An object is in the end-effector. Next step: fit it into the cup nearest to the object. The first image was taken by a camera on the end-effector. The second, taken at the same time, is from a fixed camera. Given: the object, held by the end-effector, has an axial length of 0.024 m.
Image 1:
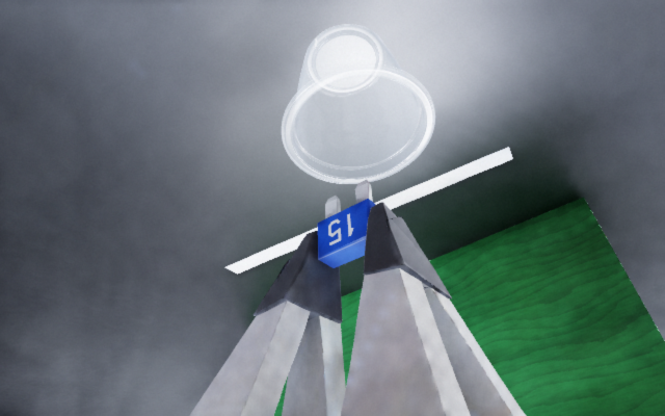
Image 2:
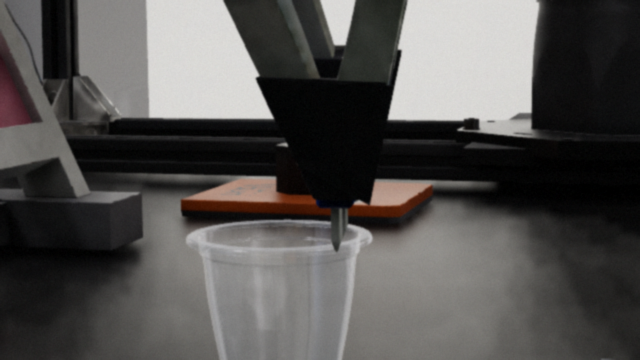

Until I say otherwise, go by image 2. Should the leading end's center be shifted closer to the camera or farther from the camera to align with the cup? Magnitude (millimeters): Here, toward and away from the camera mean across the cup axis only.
Farther, 18.4 mm
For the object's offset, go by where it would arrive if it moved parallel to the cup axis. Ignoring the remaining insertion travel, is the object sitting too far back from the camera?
No.
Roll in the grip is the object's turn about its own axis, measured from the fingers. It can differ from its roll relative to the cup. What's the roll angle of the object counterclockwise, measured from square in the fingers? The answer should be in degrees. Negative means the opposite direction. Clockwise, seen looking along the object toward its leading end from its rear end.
0
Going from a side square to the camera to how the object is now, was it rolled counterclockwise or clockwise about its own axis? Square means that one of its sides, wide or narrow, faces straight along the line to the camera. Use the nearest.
Clockwise
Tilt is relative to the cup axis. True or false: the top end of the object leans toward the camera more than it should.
True
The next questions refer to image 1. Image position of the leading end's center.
(347, 189)
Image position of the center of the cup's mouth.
(359, 133)
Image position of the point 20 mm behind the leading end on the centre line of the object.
(350, 242)
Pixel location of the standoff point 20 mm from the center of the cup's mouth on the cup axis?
(369, 186)
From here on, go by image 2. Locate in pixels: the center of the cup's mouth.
(279, 233)
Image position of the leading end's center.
(339, 243)
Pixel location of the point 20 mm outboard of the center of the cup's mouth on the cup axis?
(278, 148)
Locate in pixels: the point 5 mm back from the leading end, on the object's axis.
(339, 221)
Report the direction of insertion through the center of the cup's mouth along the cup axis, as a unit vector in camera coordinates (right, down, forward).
[0.01, 0.99, 0.12]
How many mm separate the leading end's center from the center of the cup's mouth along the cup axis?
0.6 mm
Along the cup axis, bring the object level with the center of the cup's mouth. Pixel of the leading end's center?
(339, 246)
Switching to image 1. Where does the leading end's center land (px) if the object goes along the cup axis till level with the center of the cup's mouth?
(346, 187)
